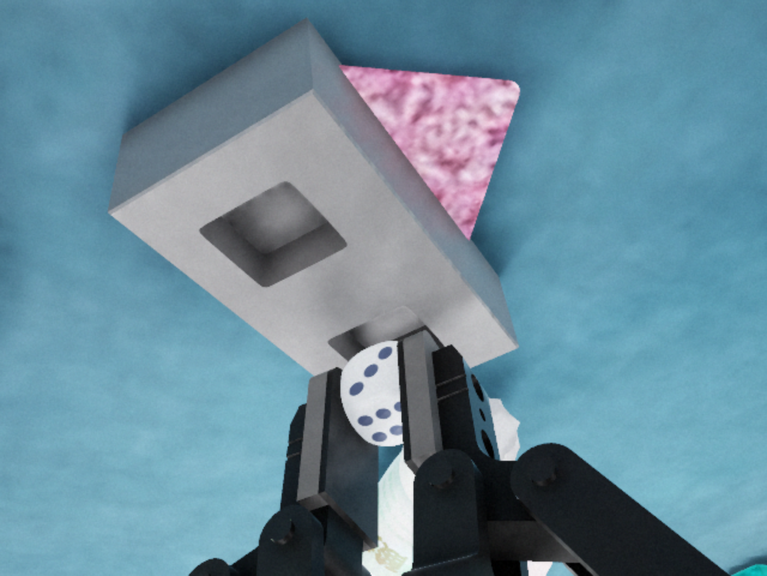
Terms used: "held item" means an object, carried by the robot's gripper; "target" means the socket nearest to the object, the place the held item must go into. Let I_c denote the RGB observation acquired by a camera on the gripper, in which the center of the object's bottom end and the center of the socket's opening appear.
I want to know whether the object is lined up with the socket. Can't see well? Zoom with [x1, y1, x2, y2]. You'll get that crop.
[220, 240, 450, 470]
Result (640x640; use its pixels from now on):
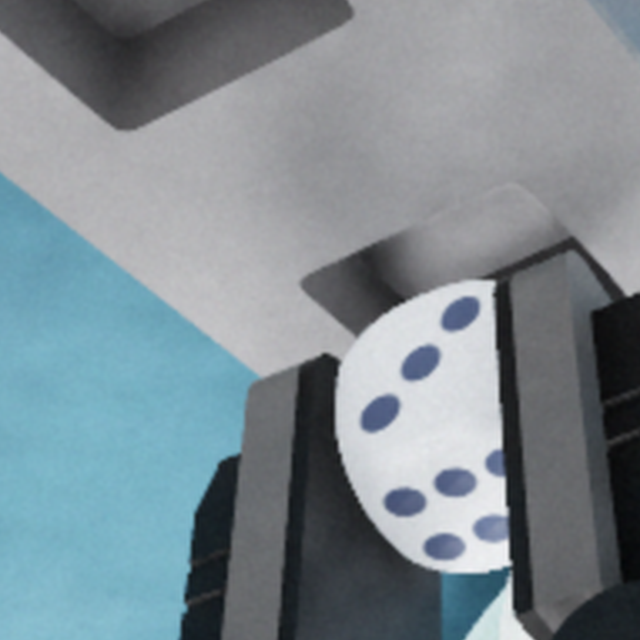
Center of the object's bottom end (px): x=467, y=352
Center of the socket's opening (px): x=468, y=292
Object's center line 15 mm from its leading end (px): x=475, y=479
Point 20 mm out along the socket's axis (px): x=496, y=477
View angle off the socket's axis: 53°
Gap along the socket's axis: 9 mm
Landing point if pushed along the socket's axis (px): x=455, y=275
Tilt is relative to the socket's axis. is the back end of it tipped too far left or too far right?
left
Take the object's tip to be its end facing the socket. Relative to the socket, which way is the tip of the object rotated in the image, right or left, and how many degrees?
Right, 3 degrees
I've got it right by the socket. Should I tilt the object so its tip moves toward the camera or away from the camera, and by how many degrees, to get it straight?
Tip toward the camera, 10°
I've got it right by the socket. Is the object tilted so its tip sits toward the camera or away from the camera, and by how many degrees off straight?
Tip away from the camera, 10°
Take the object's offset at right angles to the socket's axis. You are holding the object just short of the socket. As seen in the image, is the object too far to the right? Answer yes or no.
No
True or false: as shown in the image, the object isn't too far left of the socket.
False
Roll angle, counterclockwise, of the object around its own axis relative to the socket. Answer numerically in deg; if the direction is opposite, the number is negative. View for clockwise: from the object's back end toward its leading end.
-2
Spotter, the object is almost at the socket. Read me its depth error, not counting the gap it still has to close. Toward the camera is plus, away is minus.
+3 mm
